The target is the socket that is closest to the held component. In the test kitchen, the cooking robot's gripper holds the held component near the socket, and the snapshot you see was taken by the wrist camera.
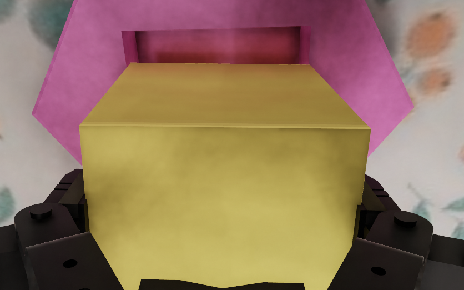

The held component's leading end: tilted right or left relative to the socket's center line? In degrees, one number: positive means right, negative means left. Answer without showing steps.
0
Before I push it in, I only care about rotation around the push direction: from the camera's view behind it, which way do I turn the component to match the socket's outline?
Counterclockwise
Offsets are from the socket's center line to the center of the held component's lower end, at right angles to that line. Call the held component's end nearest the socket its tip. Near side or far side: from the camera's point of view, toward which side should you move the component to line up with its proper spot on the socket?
Near side
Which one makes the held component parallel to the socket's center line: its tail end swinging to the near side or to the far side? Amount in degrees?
Far side, 14 deg
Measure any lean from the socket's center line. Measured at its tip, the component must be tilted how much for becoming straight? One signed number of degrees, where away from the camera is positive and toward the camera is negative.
-14°
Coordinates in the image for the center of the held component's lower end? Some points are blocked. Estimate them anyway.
(219, 149)
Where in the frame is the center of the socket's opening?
(218, 111)
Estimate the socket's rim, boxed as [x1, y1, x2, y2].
[120, 25, 312, 179]
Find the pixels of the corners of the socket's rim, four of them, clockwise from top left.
(120, 31), (312, 25), (299, 178), (143, 179)
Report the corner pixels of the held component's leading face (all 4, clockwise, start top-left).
(130, 62), (312, 64), (298, 227), (137, 223)
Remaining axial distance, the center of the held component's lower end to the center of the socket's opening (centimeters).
0.90 cm
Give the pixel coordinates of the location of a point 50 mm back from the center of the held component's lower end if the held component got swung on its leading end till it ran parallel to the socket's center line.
(218, 245)
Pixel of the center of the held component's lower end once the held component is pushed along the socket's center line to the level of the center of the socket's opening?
(219, 136)
